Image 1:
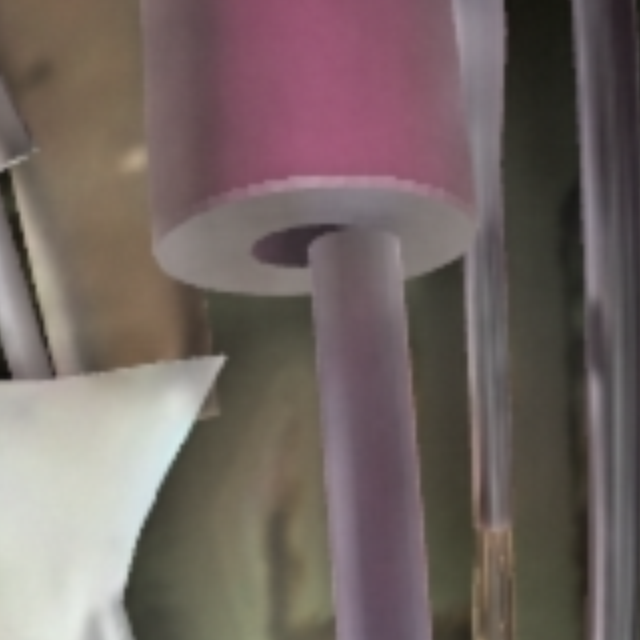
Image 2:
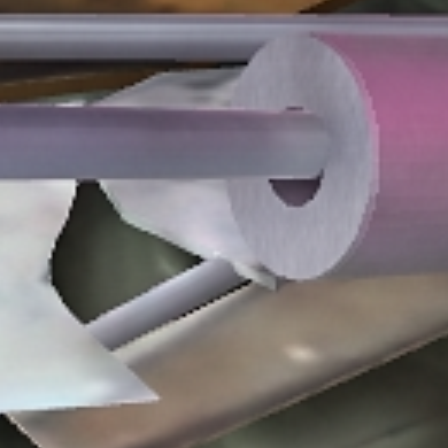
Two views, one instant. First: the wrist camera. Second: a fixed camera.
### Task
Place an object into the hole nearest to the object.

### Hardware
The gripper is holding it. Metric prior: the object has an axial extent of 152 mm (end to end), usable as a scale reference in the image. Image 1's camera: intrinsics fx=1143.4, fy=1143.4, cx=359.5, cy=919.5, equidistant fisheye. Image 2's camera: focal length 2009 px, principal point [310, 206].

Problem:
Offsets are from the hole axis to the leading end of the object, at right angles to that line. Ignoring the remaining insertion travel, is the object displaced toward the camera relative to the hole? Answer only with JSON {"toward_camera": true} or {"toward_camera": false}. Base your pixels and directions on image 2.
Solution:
{"toward_camera": true}
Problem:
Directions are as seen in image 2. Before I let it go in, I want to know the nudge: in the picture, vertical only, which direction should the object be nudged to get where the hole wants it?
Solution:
Down
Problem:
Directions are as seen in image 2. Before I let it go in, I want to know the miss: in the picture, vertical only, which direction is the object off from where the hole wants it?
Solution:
Up
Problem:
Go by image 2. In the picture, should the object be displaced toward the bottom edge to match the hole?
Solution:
Yes
